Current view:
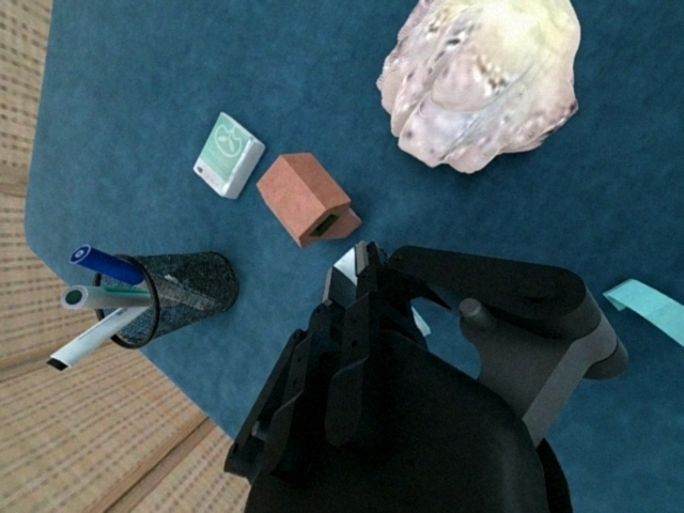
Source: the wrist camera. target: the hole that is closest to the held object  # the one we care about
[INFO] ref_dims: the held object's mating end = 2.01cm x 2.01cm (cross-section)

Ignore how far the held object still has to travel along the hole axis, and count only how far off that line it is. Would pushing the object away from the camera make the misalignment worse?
Yes
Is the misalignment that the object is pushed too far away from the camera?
Yes
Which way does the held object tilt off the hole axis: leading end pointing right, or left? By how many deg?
0°
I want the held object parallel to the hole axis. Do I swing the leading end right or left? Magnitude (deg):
0°
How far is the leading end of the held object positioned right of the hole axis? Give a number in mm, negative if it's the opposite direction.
0.0
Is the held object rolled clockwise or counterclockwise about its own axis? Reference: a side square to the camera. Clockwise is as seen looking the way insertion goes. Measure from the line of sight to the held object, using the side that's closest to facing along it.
Counterclockwise
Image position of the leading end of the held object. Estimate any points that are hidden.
[347, 252]
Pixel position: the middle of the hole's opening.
[325, 225]
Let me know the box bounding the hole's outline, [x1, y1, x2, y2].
[308, 213, 340, 236]
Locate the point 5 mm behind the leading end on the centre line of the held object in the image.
[351, 257]
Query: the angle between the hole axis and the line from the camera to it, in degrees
73°
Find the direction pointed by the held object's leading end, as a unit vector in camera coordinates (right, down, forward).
[-0.63, -0.77, 0.13]
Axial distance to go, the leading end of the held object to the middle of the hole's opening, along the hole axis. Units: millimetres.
22.4 mm
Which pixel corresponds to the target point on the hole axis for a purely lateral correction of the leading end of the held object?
[346, 251]
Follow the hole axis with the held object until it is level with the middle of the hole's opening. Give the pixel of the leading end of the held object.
[327, 228]
